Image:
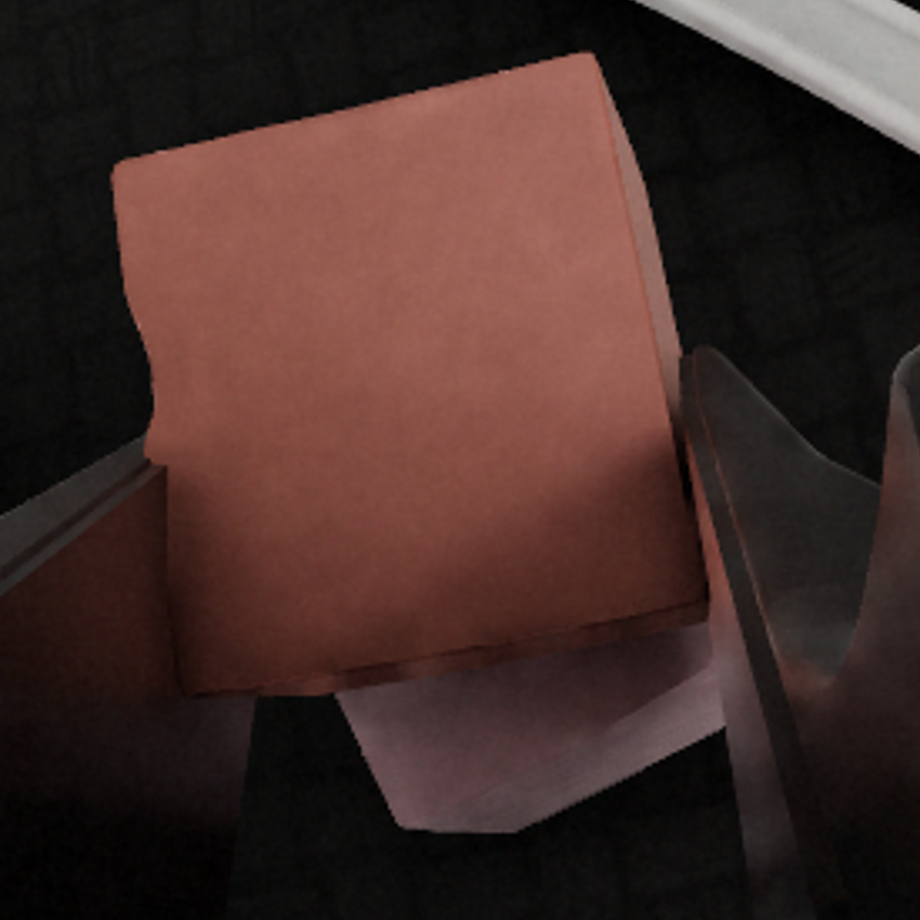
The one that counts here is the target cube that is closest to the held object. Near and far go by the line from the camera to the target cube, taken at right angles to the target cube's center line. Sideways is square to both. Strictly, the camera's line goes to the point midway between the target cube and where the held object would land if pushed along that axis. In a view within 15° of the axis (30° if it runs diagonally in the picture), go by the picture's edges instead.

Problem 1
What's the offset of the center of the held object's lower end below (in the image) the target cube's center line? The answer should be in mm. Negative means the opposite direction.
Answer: -8.3
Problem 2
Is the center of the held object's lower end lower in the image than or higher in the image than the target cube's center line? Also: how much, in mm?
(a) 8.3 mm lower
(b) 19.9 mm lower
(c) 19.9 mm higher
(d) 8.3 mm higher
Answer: d
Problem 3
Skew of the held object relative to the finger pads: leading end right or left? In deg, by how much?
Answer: 3.3° right
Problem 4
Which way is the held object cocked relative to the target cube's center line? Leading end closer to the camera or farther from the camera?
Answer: Farther
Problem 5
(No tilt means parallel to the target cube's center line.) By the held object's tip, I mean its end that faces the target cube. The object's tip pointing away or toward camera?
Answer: away
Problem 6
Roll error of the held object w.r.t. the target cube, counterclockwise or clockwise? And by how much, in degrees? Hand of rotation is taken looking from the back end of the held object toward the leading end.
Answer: 17.0° clockwise
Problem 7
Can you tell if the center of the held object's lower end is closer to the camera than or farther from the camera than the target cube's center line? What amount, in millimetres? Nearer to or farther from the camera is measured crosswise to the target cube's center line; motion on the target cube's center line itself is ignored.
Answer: 3.5 mm farther
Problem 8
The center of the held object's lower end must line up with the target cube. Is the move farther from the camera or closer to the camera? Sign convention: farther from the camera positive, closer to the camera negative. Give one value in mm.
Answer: -3.5
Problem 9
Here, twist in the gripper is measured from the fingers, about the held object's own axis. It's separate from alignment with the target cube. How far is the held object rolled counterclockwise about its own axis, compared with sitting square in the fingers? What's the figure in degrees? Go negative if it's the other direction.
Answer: +5.7
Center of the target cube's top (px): (489, 558)
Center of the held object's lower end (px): (479, 434)
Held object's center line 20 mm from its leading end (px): (424, 399)
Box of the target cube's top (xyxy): [231, 279, 777, 837]
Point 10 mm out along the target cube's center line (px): (449, 540)
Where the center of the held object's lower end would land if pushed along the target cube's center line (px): (503, 450)
